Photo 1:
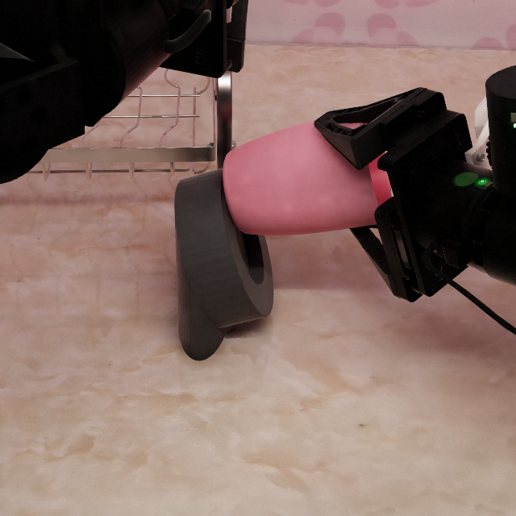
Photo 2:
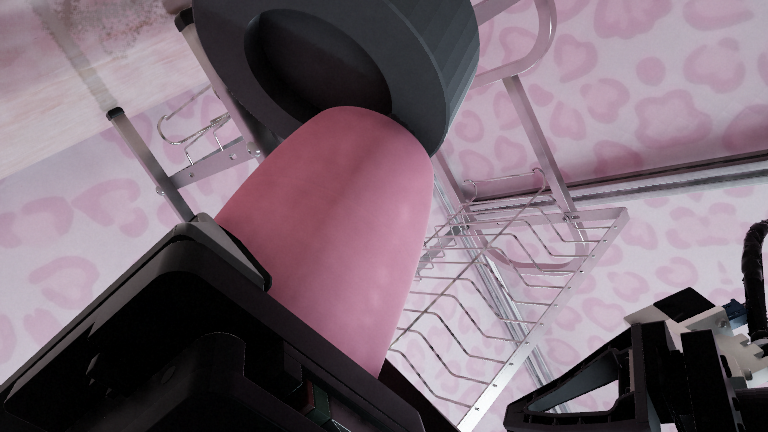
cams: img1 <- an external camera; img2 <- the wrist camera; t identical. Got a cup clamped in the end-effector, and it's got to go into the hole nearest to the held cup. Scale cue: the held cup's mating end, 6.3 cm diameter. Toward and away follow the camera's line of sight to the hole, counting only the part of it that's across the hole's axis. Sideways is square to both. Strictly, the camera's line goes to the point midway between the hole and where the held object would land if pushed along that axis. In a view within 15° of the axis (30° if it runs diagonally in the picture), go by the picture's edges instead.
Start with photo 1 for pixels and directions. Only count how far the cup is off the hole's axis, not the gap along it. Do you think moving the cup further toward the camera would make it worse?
Yes

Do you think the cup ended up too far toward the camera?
Yes

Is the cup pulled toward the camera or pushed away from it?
pulled

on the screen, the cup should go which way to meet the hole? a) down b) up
a

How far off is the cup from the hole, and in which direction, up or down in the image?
35.1 mm up

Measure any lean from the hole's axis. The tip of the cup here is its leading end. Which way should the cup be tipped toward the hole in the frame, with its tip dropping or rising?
dropping

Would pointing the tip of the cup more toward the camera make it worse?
No

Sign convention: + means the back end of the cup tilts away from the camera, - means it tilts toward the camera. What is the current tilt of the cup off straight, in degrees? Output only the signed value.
-2.6
